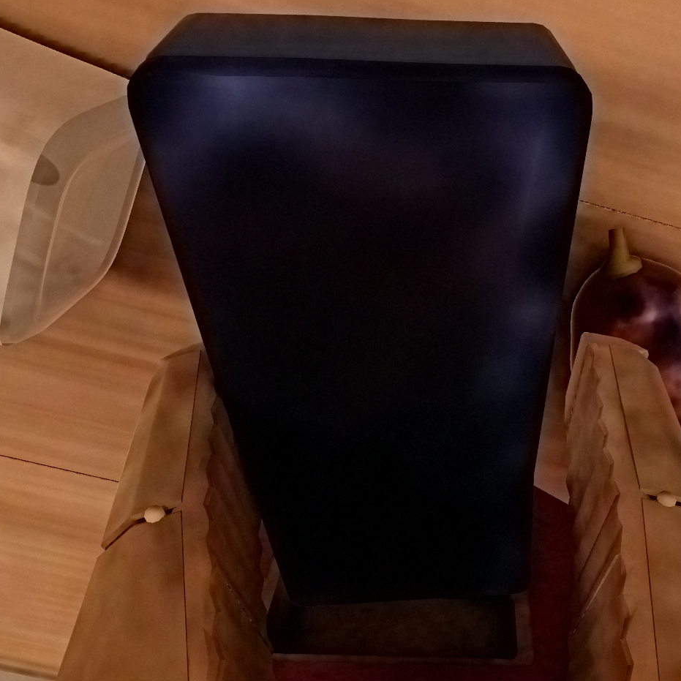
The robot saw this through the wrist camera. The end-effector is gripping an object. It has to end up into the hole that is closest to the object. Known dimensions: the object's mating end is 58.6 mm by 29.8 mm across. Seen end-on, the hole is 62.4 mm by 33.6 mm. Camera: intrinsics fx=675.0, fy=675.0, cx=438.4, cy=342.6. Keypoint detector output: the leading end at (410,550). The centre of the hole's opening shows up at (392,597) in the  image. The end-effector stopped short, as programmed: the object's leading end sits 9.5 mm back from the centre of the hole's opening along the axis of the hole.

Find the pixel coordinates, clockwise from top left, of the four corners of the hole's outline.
(288,546), (511,549), (518,659), (255,652)

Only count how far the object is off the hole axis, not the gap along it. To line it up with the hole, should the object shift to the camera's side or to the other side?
the camera's side

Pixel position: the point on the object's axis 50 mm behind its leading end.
(400,414)

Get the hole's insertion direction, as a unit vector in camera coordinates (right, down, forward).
[0.03, 0.87, 0.50]

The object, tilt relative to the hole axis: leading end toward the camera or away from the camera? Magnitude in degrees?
away, 9 degrees

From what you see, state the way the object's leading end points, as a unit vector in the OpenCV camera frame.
[0.02, 0.77, 0.63]

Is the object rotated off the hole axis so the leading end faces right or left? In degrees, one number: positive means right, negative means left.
0

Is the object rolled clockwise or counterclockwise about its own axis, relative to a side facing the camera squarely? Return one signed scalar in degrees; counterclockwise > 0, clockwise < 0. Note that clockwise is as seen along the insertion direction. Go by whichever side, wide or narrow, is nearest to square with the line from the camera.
-2

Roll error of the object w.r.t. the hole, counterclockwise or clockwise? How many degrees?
counterclockwise, 6 degrees

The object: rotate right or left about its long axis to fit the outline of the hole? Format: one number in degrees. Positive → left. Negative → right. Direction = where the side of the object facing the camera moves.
+6

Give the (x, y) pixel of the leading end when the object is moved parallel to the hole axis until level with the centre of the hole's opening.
(411,576)
